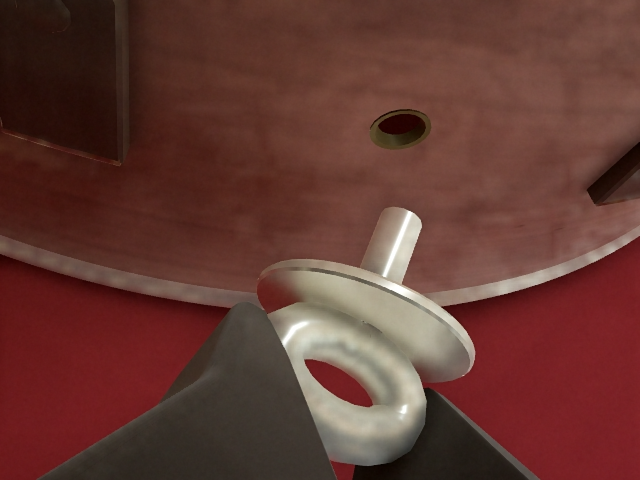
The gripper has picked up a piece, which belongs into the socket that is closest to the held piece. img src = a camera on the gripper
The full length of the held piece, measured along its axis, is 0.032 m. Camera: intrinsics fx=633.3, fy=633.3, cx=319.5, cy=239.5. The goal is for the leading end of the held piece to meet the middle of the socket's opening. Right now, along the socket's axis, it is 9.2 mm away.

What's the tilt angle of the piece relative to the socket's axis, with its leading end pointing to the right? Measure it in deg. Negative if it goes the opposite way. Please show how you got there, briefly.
Leading end at (401, 219)
20 mm back along its center line: (349, 356)
If it were straight, that would be at (423, 368)
The difference has a component of 70.4 px to the left
At about 8.59 px/mm, that's 70.4 / 8.59 = 8.2 mm
Its rear end leans asin(8.2 / 20) = 24° that way, so its leading end points to the right
So: 24
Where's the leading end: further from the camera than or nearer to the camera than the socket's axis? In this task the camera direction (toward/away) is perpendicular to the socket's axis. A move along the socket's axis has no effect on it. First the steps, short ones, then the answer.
Leading end at (401, 219), socket at (400, 131)
Gap along the axis ≈ 9.2 mm
Pushed straight in, it lands at (392, 162)
Its miss has a component of 28.9 px further from the camera
Scale that way ≈ 4.42 px/mm
Offset = 28.9 / 4.42 = 6.5 mm
So: further
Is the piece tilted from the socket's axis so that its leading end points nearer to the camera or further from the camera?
further
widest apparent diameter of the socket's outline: 49 px
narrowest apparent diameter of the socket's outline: 30 px
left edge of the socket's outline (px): (376, 135)
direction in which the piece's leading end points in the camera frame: [0.36, -0.81, 0.45]
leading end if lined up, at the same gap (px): (410, 191)
